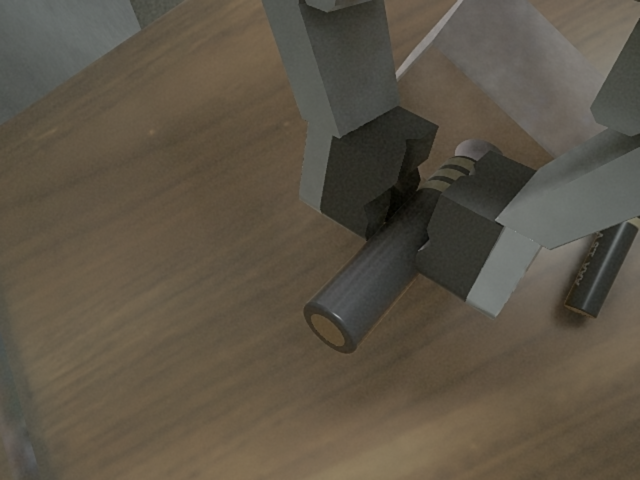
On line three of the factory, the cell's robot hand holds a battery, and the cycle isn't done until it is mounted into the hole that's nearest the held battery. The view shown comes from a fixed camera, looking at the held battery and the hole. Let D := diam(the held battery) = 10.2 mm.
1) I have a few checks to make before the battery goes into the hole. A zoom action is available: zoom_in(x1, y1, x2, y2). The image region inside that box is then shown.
zoom_in(280, 30, 640, 390)
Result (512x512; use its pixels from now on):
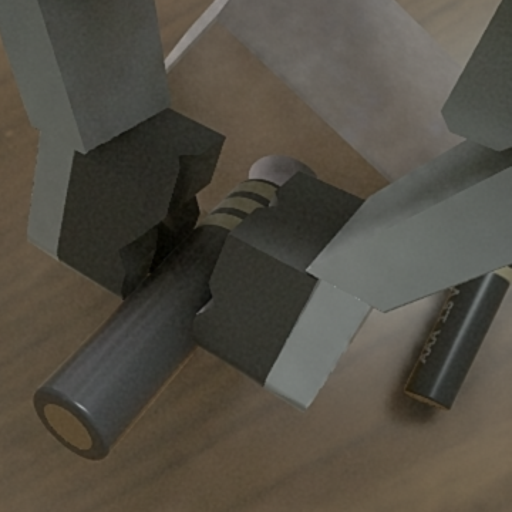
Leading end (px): x=268, y=206
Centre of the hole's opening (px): x=284, y=184
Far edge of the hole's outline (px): x=271, y=207
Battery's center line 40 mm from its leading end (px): x=93, y=398
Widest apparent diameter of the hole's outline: 76 px
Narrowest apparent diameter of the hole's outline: 54 px
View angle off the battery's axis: 42 degrees
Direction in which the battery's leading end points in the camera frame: [0.63, -0.59, 0.50]
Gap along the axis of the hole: 8.6 mm
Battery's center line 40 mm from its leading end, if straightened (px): x=132, y=445
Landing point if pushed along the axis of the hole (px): x=291, y=166
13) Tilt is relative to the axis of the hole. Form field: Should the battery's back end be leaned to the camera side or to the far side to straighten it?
The back end should be leaned 6° to the far side.
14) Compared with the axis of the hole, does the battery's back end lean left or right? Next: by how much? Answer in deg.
Left, 9 degrees
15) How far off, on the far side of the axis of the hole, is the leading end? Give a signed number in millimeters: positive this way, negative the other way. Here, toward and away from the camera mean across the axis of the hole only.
-3.9
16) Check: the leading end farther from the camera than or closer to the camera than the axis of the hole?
Closer
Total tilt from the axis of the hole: 11 degrees
